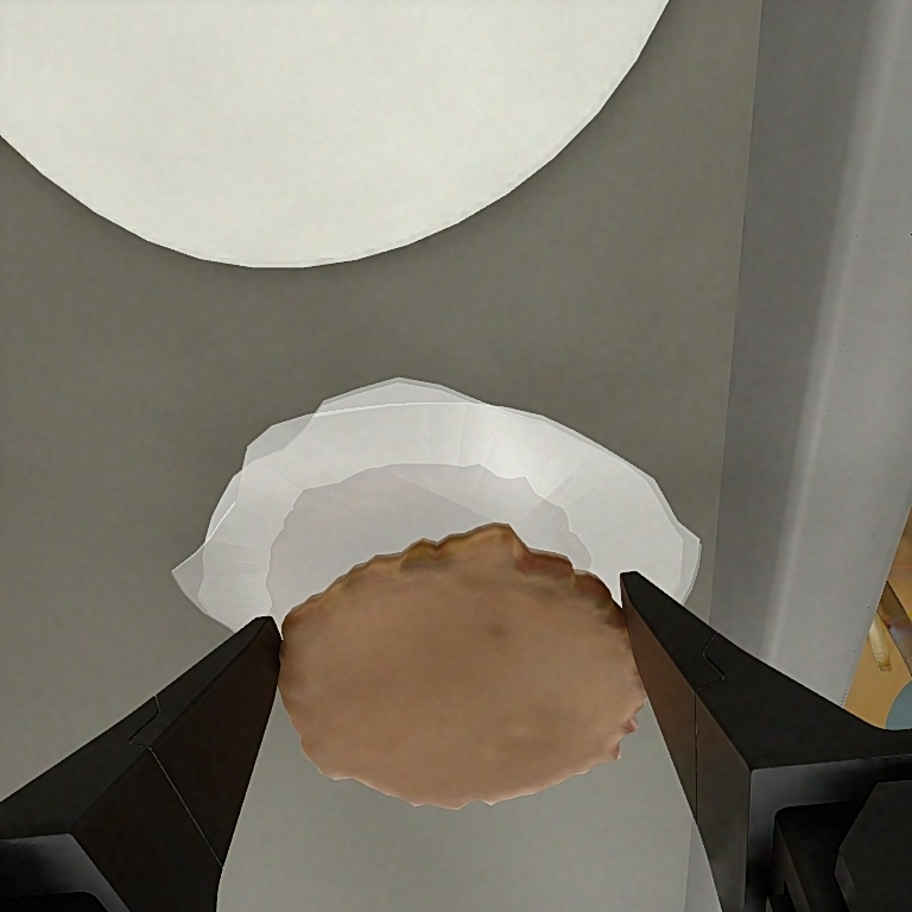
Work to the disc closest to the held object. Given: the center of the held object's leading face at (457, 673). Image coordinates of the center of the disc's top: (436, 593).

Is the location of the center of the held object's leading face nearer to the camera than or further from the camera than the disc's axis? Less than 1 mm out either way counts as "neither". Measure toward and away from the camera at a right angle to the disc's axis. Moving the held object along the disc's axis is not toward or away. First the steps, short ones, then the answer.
Leading end at (457, 673), disc at (436, 593)
Gap along the axis ≈ 20.9 mm
Pushed straight on, it lands at (457, 604)
Its miss has a component of 11.6 px further from the camera
Scale that way ≈ 2.23 px/mm
Offset = 11.6 / 2.23 = 5.2 mm
Answer: Further
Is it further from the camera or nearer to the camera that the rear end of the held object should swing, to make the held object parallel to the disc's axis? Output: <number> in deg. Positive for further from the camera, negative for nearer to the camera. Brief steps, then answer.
If it were straight, the held object would be seen about 59° from end-on
It's seen about 49° from end-on
Its rear end leans 59 - 49 = 10° nearer to the camera, so its leading end points further from the camera
Answer: 10
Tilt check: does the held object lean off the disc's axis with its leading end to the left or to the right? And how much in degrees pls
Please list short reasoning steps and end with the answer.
Leading end at (457, 673)
10 mm back along its center line: (457, 706)
If it were straight, that would be at (458, 710)
The difference has a component of 0.6 px to the left
At about 4.13 px/mm, that's 0.6 / 4.13 = 0.1 mm
Its rear end leans asin(0.1 / 10) = 1° that way, so its leading end points to the right
Answer: Right, 1°
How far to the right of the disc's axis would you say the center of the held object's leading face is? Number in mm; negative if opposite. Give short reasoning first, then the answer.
Leading end at (457, 673), disc at (436, 593)
Gap along the axis ≈ 20.9 mm
Pushed straight on, it lands at (457, 604)
Its miss has a component of 21.4 px to the right
Scale that way ≈ 3.71 px/mm
Offset = 21.4 / 3.71 = 5.8 mm
Answer: 5.8
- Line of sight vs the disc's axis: 53°
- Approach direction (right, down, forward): [0.00, -0.68, 0.73]
